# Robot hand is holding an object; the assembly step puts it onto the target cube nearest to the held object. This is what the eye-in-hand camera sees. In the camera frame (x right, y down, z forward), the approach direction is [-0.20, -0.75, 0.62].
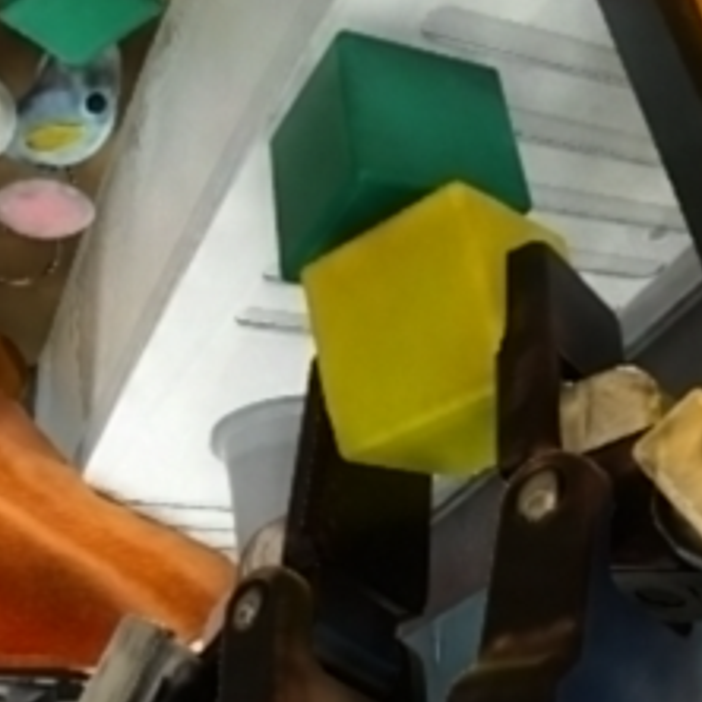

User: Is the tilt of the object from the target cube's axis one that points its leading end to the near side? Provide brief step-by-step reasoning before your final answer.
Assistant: If it were straight, the object would be seen about 58° from end-on
It's seen about 64° from end-on
Its rear end leans 64 - 58 = 6° to the far side, so its leading end points to the near side
Final answer: Yes
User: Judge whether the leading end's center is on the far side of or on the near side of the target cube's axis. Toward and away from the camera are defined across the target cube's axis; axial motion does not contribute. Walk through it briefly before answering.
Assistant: Leading end at [435, 250], target cube at [406, 250]
Gap along the axis ≈ 2.9 mm
Pushed straight on, it lands at [431, 234]
Its miss has a component of 10.5 px to the near side
Scale that way ≈ 3.6 px/mm
Offset = 10.5 / 3.6 = 2.9 mm
Final answer: Near side
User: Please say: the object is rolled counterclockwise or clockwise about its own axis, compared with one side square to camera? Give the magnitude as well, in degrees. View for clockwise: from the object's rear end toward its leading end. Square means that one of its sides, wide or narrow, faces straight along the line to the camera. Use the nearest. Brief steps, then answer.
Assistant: Across its leading end, its midline runs from [359, 291] to [516, 206]
Square to the camera, that would run from [338, 275] to [531, 225]
So it's rolled about 30° counterclockwise
Final answer: 30° counterclockwise
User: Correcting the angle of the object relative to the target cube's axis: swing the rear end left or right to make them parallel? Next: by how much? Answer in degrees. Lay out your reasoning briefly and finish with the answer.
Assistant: Leading end at [435, 250]
20 mm back along its center line: [467, 375]
If it were straight, that would be at [460, 371]
The difference has a component of 6.9 px right
At about 7.28 px/mm, that's 6.9 / 7.28 = 0.9 mm
Its rear end leans asin(0.9 / 20) = 3° that way, so its leading end points left
Final answer: 3° left
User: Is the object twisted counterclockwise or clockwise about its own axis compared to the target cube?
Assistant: Clockwise
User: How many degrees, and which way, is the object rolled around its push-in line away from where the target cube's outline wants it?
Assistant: 24° clockwise.
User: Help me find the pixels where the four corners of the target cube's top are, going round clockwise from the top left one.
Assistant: [360, 176], [539, 209], [444, 309], [279, 288]
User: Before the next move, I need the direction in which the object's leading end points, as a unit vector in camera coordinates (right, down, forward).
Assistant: [-0.25, -0.80, 0.54]
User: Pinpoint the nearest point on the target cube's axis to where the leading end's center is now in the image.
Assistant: [409, 266]
